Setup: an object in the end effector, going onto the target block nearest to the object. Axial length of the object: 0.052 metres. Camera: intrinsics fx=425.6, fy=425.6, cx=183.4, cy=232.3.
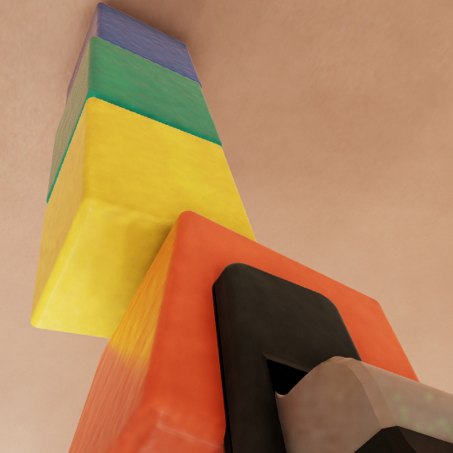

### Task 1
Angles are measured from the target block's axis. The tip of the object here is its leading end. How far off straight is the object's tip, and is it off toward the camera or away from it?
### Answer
17°, away from the camera
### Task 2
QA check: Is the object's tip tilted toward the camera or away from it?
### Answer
The tip is tilted 17° away from the camera.
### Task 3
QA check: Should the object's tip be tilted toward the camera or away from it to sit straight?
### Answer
The tip should be tilted 17° toward the camera.
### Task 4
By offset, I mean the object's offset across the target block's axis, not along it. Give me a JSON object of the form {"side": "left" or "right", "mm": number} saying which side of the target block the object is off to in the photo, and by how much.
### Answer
{"side": "right", "mm": 21.4}
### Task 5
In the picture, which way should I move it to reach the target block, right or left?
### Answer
left
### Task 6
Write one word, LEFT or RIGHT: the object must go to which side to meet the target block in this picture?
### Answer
LEFT
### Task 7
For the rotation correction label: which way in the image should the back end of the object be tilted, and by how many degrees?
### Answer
Right, 11°
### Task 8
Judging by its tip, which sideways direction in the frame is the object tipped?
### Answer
Right
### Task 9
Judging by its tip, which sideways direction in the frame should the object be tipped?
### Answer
Left
